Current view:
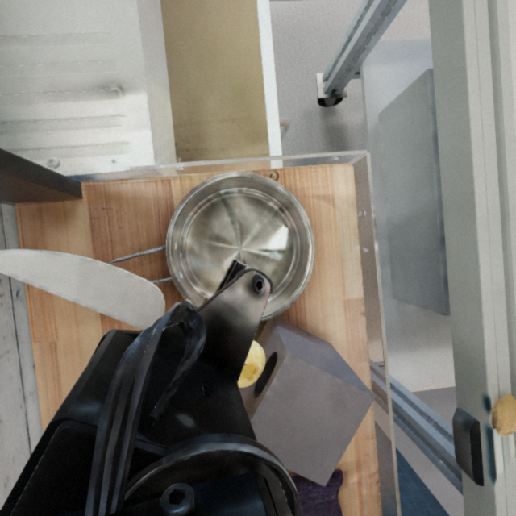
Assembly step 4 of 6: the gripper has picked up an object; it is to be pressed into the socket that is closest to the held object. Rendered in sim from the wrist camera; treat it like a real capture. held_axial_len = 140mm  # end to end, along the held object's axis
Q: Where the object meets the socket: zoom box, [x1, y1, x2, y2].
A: [90, 250, 350, 510]
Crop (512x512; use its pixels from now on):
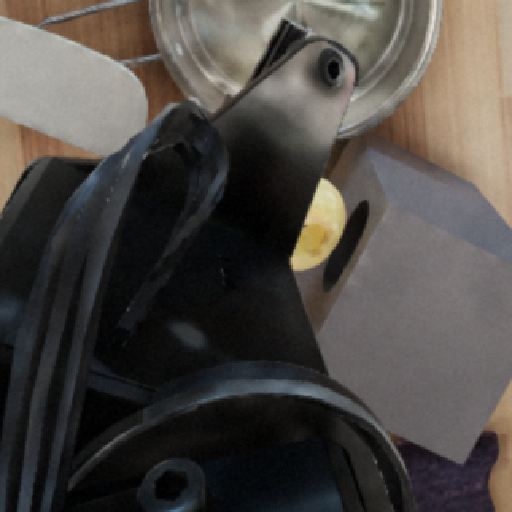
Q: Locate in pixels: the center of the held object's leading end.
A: (337, 238)
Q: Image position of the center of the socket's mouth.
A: (345, 245)
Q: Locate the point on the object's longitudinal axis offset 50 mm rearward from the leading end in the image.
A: (174, 161)
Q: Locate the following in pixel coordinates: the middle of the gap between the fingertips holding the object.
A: (193, 167)
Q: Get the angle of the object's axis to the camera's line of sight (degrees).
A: 68°
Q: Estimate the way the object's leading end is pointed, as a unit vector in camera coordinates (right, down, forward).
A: [0.85, 0.49, 0.21]
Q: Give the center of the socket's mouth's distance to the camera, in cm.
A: 17.7 cm
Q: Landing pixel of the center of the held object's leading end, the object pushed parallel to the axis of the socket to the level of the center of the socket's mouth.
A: (346, 243)
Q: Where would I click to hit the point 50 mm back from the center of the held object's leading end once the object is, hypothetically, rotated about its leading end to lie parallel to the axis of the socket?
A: (174, 159)
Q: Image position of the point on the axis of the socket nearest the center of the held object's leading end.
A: (336, 240)
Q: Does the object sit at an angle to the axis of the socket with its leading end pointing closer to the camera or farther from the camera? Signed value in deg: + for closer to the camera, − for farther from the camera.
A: -7
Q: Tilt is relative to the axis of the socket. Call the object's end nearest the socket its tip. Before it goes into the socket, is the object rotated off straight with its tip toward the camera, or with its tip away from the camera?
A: It's rotated with its tip away from the camera.
